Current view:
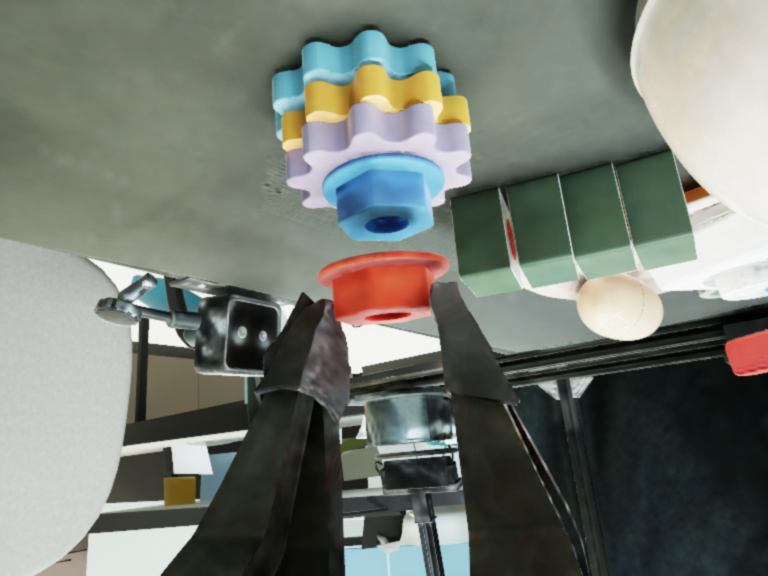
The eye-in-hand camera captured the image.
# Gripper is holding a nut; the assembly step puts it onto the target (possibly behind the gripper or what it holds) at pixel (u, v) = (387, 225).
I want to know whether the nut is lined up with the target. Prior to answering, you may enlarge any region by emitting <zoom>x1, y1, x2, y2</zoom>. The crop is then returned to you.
<zoom>260, 170, 490, 400</zoom>
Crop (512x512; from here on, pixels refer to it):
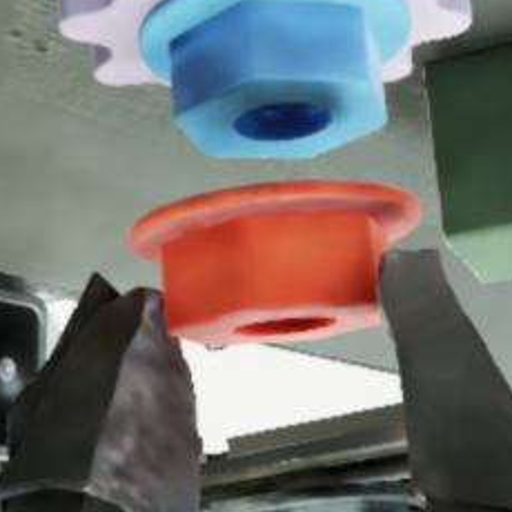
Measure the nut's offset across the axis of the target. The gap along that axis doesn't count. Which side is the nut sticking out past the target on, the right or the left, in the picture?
left
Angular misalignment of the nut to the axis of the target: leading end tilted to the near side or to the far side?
Near side
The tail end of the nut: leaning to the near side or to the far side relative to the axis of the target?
Far side
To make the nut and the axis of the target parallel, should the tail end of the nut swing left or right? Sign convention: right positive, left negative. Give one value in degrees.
-0.6
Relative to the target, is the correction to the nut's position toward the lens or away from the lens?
Away from the lens
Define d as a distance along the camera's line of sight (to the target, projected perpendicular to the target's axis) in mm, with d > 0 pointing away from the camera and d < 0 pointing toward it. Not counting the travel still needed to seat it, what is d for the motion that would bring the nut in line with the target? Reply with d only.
4.2
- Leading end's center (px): (273, 218)
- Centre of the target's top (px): (282, 124)
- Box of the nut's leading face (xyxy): [126, 176, 420, 252]
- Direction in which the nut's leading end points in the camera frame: [-0.10, -0.97, 0.20]
